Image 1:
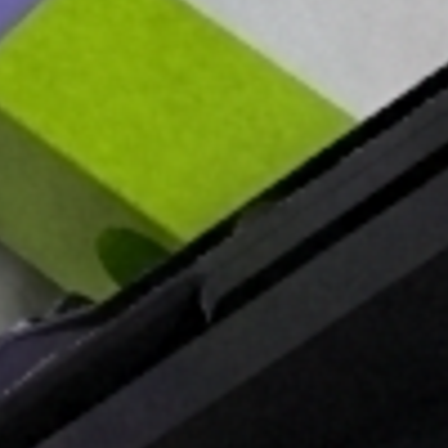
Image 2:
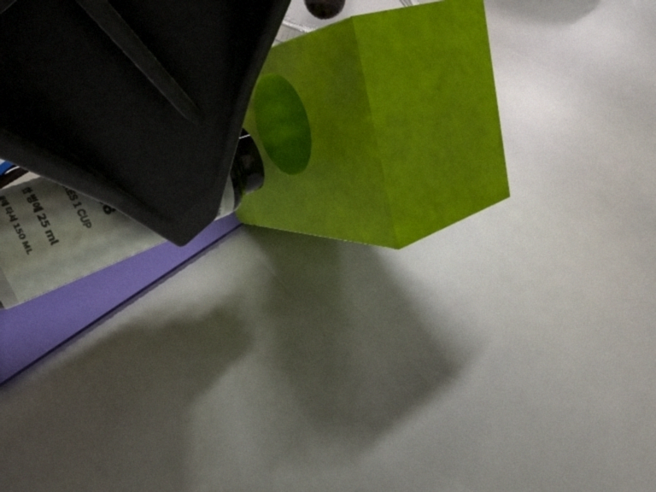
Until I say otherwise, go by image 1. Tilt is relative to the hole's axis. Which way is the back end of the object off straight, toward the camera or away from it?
Away from the camera, by 4°.
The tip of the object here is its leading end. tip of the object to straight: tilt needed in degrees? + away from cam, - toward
+4°
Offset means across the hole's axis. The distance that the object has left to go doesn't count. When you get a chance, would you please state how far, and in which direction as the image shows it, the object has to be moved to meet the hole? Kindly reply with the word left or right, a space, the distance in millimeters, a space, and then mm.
right 2 mm
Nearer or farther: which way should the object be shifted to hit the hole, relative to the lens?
Nearer
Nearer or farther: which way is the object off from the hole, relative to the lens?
Farther
